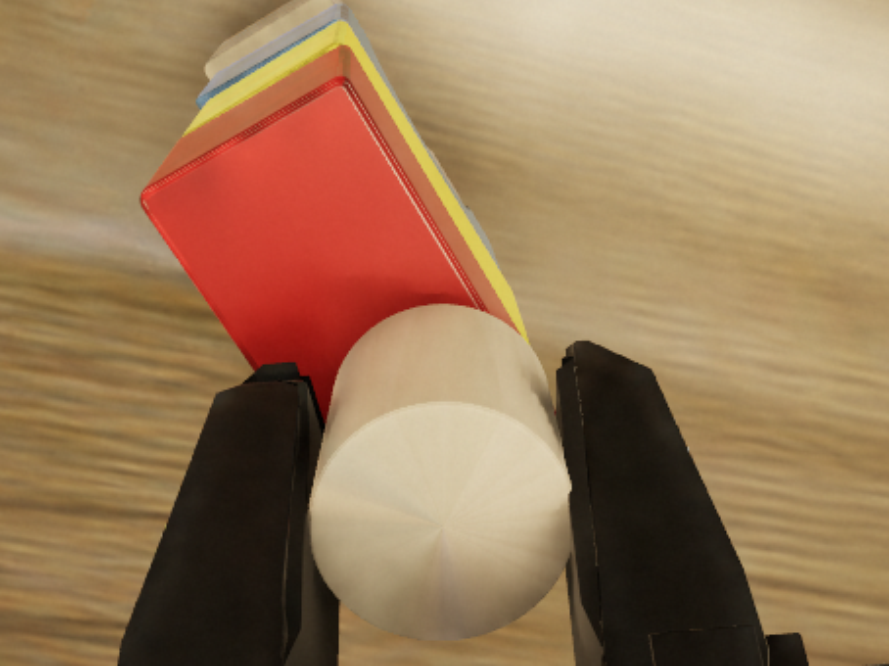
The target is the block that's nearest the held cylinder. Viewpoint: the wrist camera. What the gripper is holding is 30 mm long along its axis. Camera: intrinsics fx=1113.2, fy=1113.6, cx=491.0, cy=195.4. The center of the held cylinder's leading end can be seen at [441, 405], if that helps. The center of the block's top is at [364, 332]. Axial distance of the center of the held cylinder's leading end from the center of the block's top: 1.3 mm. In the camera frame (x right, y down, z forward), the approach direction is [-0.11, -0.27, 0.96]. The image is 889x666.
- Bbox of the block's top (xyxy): [129, 72, 574, 561]
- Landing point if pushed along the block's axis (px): [440, 400]
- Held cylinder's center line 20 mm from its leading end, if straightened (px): [452, 482]
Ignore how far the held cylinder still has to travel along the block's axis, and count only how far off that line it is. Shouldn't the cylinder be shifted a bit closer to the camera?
Yes
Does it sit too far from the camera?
Yes.
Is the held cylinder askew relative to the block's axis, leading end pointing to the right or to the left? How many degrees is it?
3° right
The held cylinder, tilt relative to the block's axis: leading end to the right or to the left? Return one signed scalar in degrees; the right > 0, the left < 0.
3
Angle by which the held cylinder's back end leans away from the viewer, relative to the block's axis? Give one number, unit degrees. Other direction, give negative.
-1
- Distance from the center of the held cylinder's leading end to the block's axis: 14.3 mm
